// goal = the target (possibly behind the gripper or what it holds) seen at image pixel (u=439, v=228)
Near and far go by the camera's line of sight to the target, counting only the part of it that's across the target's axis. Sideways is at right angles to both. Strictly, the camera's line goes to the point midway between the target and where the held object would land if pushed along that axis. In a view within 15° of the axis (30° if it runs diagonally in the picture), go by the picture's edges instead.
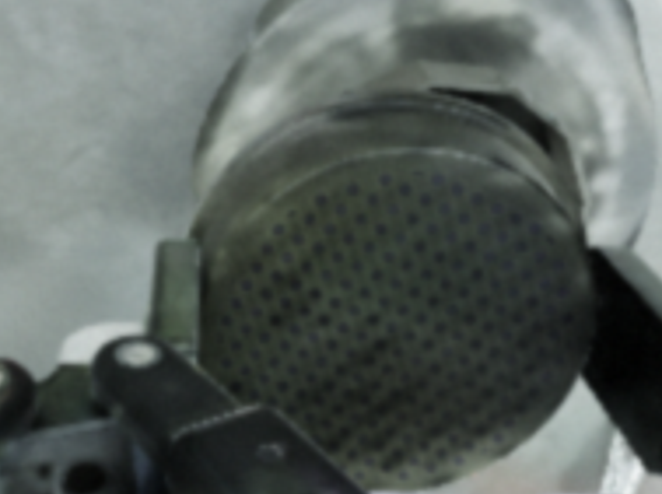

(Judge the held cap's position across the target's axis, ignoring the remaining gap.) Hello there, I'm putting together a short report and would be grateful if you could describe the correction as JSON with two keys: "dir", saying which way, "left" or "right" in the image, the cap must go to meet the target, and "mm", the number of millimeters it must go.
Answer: {"dir": "right", "mm": 15.9}
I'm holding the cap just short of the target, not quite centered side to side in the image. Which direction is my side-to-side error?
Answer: Leftward.
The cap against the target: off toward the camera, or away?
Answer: toward the camera
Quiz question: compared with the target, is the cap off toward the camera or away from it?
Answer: Toward it
